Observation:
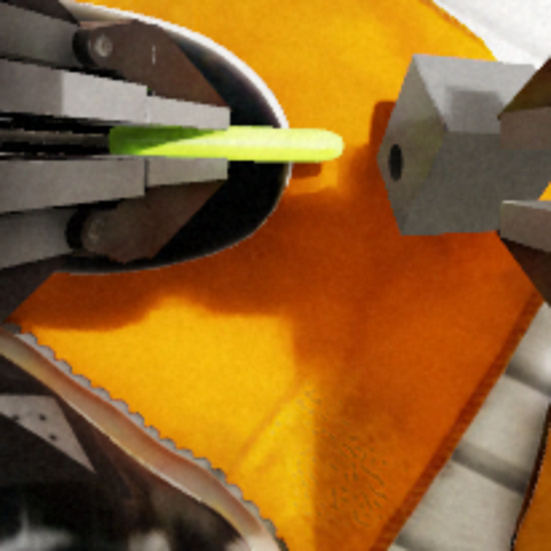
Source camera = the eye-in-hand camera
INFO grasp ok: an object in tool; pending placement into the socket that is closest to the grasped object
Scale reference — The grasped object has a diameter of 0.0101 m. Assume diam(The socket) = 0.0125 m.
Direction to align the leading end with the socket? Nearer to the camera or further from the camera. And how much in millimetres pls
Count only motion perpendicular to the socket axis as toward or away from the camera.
Hard to tell from this view: probably between 7.0 mm nearer and 3.0 mm further. I'd look again from closer, or from another side.
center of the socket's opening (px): (395, 162)
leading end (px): (340, 146)
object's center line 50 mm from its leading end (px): (167, 140)
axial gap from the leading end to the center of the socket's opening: 17.4 mm
